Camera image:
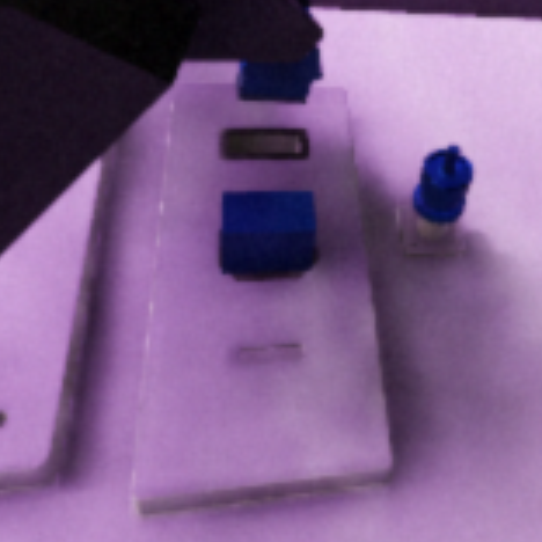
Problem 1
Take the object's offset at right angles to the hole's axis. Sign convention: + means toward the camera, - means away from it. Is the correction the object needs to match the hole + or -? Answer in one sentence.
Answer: The correction is +.

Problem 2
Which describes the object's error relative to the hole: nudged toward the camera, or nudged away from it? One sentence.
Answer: It's nudged away from the camera.

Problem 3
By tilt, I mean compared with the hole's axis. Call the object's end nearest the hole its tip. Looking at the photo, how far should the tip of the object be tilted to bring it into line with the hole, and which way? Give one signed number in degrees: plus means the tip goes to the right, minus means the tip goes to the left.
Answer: 11.0°

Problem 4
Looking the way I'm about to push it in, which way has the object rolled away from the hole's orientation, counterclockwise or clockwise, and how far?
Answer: Counterclockwise, 8.7°.

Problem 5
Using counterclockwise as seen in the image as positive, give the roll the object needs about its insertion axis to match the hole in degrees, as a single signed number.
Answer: -8.7
